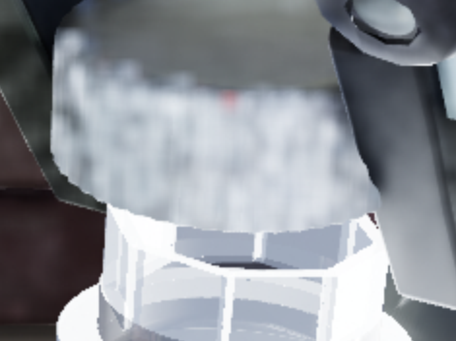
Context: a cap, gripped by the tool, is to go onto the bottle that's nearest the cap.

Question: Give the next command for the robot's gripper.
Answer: Swing the cap's tail end 3.1 degrees further from the camera, pivoting on its lower end. Move the cap 1.9 mm to the right and 3.3 mm further from the camera. Then push it straight on.
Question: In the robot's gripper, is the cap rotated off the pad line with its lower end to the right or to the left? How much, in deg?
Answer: 0.1 degrees left
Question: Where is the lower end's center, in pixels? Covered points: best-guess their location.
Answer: (232, 159)
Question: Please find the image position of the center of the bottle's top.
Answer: (248, 224)
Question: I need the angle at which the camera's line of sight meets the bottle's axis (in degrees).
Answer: 68.7
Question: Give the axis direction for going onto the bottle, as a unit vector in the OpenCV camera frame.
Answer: [-0.12, 0.88, 0.46]
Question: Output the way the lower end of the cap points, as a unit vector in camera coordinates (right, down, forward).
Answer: [-0.10, 0.85, 0.51]
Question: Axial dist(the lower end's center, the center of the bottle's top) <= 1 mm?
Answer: no
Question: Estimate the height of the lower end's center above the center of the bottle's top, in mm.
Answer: 6.9
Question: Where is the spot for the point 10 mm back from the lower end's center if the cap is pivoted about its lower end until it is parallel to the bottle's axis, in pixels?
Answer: (242, 43)
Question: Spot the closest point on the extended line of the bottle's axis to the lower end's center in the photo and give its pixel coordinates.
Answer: (255, 148)
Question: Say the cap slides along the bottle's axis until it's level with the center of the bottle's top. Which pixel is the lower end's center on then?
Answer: (225, 235)
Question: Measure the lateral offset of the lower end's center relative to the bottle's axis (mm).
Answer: 3.8
